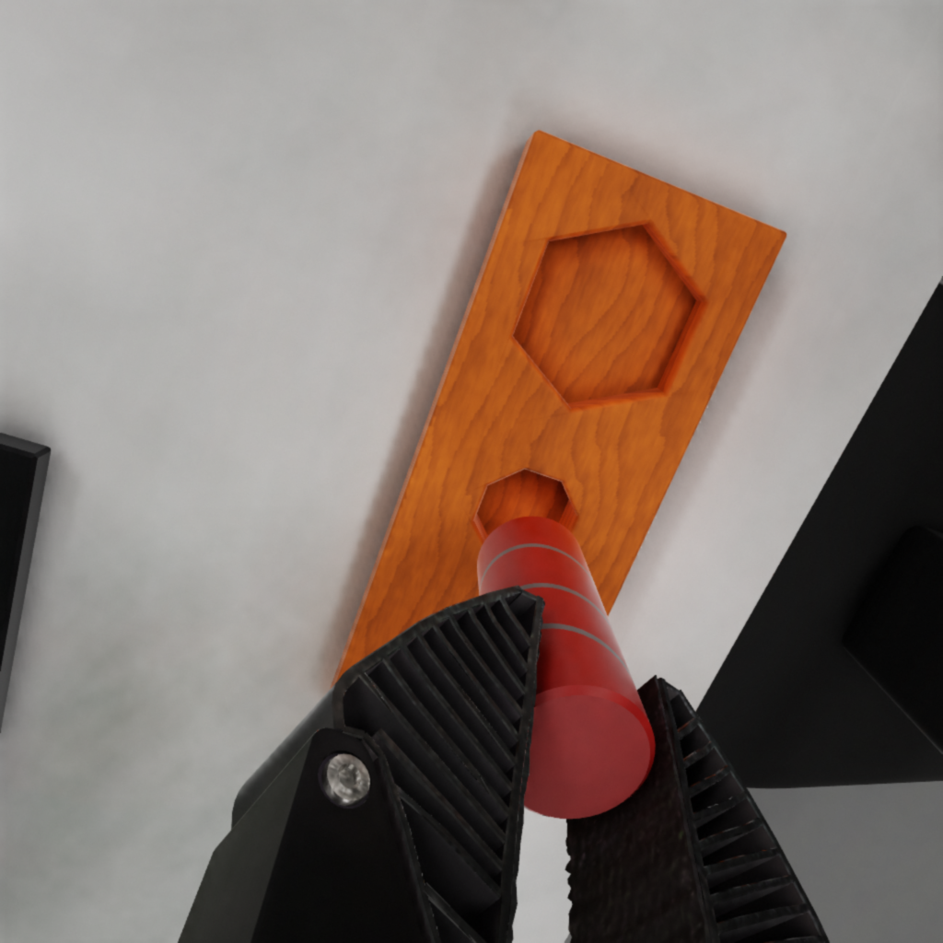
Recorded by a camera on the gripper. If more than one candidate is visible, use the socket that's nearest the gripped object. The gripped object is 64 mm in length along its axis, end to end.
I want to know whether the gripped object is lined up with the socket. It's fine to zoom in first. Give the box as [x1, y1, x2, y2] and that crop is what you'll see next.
[270, 330, 710, 770]
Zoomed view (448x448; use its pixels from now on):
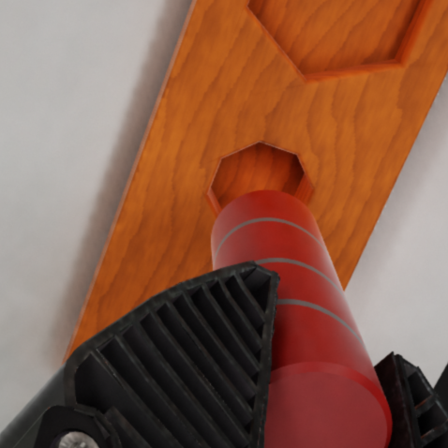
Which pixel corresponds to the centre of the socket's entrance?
[260, 193]
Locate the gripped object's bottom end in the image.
[264, 237]
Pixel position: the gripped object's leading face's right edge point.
[316, 224]
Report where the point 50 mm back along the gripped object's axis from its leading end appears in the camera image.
[296, 376]
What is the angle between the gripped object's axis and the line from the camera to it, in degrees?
27°
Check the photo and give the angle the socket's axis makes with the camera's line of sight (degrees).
22°
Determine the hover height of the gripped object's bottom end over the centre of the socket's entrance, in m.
0.0306 m
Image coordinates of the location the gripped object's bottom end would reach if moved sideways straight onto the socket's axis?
[275, 243]
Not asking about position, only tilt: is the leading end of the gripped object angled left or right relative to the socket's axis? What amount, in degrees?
right, 1°
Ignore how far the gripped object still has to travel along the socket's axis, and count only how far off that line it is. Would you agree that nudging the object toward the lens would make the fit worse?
Yes
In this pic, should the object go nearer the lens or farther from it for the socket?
Farther
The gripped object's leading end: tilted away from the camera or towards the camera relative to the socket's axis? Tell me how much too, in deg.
towards, 1°
